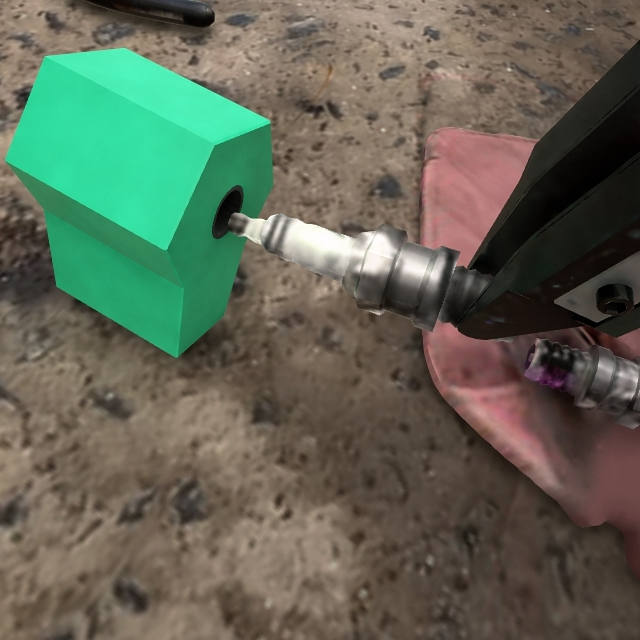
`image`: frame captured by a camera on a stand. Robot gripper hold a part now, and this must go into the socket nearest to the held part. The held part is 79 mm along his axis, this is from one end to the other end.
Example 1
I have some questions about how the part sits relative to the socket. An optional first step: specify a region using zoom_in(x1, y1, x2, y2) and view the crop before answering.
zoom_in(140, 150, 400, 410)
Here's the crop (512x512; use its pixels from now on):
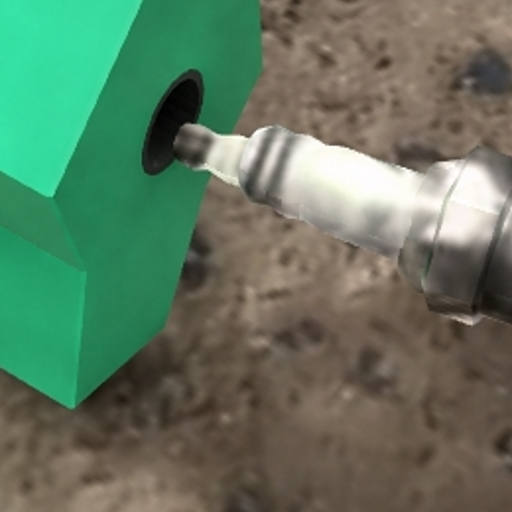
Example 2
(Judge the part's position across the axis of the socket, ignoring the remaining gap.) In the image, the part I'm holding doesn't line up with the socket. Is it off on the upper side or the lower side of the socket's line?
lower
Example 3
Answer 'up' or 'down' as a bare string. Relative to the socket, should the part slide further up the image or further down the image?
up
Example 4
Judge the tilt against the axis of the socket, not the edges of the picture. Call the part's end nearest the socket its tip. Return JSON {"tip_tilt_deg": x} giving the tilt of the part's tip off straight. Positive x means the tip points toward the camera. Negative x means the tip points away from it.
{"tip_tilt_deg": -4}
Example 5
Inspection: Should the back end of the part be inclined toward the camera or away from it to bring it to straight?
The back end should be inclined 4° away from the camera.
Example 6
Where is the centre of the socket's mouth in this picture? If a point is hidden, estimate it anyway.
(173, 123)
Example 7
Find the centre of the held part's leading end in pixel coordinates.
(182, 142)
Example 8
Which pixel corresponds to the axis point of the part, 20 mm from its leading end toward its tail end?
(314, 184)
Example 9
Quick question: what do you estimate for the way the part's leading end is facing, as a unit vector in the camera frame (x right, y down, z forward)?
[-0.92, -0.32, 0.22]
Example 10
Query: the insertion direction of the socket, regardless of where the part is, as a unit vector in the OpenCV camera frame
[-0.87, -0.48, 0.14]
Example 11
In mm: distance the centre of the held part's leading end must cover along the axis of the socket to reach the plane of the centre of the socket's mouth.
2.7 mm
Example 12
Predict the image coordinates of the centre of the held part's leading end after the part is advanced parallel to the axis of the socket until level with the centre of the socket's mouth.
(165, 133)
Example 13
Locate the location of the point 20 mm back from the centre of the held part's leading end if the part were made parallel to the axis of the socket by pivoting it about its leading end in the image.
(306, 209)
